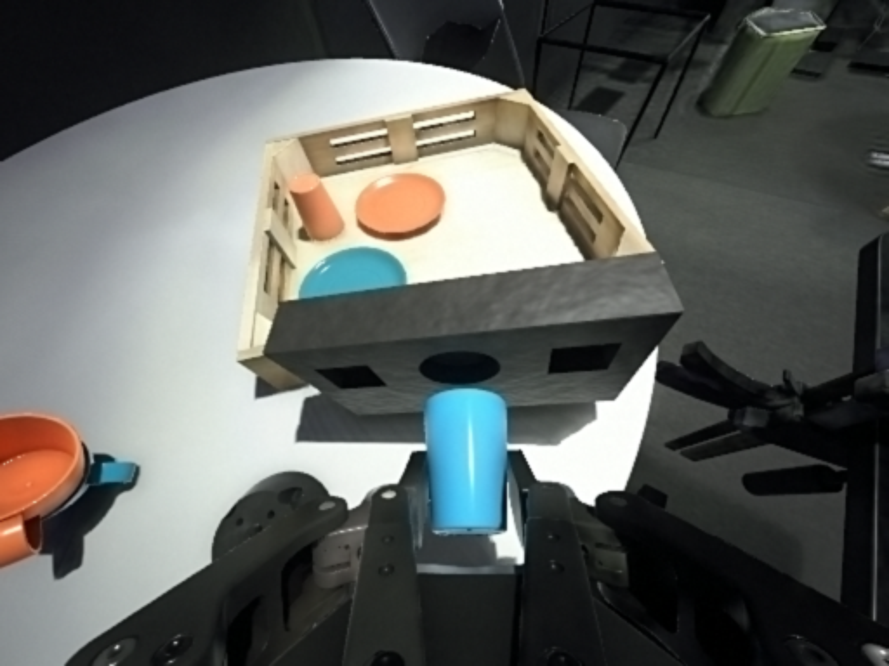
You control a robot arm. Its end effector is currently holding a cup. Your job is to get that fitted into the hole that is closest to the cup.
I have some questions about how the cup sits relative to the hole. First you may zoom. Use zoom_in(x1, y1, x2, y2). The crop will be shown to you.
zoom_in(280, 250, 580, 550)
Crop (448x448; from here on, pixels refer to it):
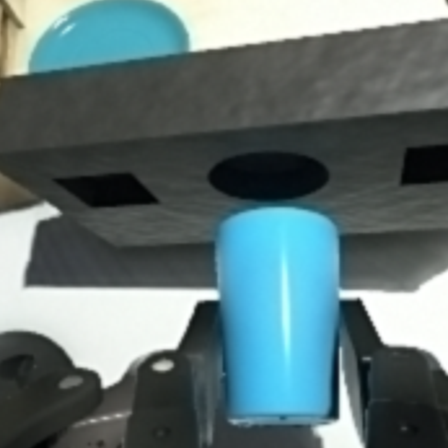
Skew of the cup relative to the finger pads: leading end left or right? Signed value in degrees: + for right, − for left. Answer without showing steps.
1
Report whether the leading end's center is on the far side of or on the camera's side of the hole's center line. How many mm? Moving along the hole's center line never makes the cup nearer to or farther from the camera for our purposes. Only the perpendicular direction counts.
Far side, 6.7 mm
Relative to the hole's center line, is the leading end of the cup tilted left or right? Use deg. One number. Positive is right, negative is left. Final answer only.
0
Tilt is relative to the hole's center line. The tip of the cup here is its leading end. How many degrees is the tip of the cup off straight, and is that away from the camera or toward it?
7°, away from the camera
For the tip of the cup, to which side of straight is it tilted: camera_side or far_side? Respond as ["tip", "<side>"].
["tip", "far_side"]
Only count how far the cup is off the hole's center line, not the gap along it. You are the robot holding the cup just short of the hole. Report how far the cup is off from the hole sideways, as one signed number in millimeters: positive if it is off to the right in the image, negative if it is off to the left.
+2.1 mm
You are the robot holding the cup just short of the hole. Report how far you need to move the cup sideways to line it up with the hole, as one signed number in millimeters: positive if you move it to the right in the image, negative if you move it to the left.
-2.1 mm
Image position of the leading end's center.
(276, 235)
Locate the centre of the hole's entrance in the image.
(268, 179)
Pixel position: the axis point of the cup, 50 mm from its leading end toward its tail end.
(282, 406)
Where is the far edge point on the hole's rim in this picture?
(269, 201)
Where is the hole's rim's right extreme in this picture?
(329, 178)
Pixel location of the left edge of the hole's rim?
(208, 180)
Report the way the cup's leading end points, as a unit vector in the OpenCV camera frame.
[0.00, -0.79, 0.61]
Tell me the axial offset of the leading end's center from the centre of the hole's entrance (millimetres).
17.6 mm
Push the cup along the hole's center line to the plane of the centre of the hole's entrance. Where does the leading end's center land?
(274, 186)
